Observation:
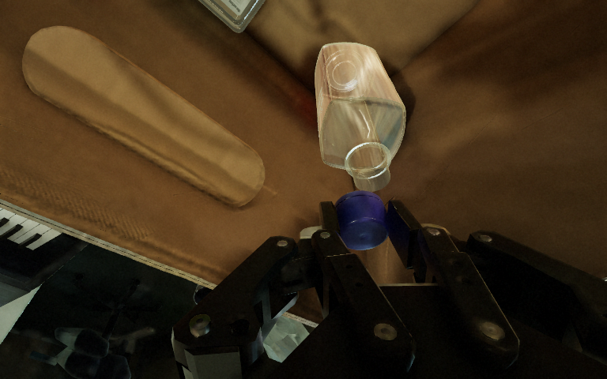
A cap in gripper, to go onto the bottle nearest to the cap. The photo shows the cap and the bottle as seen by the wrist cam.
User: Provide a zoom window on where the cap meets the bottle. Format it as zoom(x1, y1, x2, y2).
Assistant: zoom(310, 130, 440, 260)
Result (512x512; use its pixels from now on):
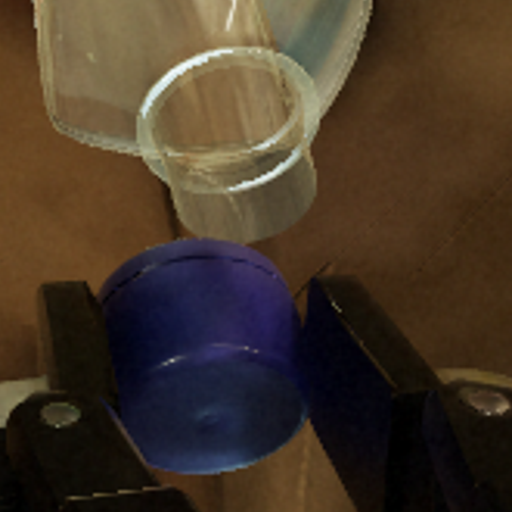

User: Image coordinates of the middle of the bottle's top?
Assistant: (245, 195)

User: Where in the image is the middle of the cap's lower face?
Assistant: (189, 305)

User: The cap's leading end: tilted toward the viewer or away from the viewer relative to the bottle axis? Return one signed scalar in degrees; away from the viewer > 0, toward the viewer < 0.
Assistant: 1

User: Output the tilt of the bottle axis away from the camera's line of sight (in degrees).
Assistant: 44 degrees

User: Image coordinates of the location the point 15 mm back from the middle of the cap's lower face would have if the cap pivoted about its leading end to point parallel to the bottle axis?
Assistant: (203, 382)

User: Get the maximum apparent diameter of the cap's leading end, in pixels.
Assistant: 197 px

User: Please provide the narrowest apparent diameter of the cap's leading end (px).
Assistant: 132 px

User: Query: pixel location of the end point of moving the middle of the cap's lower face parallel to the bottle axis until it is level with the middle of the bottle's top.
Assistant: (171, 211)

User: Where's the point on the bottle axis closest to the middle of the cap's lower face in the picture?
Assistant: (270, 289)

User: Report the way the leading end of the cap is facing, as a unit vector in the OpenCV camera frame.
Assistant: [-0.01, -0.69, 0.73]

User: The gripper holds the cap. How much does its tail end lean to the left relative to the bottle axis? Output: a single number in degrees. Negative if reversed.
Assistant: 0
